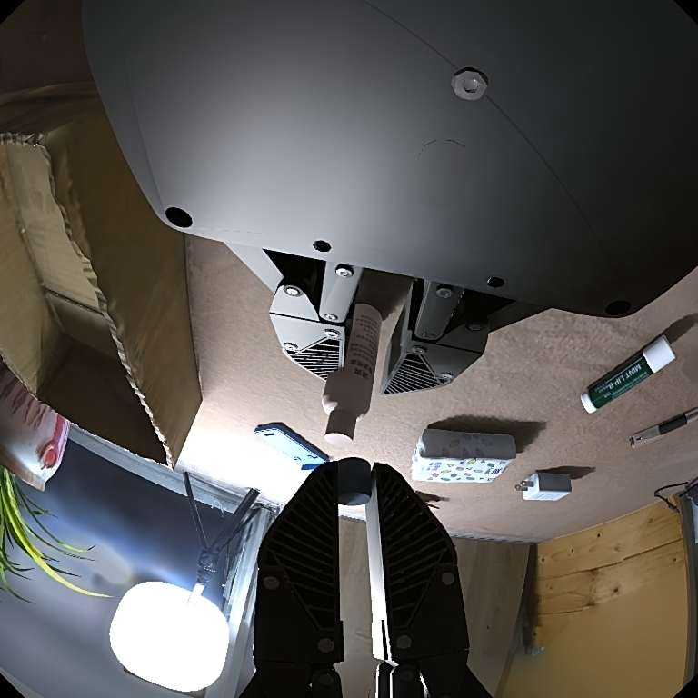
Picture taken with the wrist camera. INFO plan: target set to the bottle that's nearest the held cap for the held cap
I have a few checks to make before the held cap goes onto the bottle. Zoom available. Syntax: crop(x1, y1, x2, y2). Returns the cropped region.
crop(300, 410, 400, 510)
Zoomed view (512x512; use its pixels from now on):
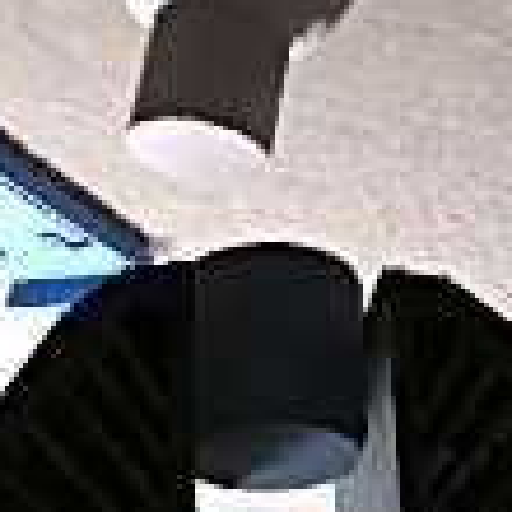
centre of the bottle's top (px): (197, 153)
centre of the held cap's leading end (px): (265, 285)
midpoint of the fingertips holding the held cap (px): (267, 344)
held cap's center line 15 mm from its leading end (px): (272, 459)
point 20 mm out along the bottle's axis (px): (149, 392)
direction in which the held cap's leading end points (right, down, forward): [-0.03, -0.65, 0.76]
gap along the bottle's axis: 8.1 mm
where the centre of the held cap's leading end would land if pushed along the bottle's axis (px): (281, 194)
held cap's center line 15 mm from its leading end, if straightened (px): (234, 465)
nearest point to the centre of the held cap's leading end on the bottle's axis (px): (178, 247)

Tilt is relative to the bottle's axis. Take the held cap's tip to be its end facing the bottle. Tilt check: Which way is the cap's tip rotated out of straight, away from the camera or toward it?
The tip is rotated 9° away from the camera.

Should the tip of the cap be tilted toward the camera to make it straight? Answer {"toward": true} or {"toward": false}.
{"toward": true}

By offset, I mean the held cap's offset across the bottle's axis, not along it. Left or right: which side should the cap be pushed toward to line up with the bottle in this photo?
left

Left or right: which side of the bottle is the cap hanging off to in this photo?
right

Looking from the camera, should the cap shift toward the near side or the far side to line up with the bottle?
Near side

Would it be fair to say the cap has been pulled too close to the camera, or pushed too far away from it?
pushed

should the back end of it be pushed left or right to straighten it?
left

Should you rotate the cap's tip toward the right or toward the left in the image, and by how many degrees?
Toward the right, 10°
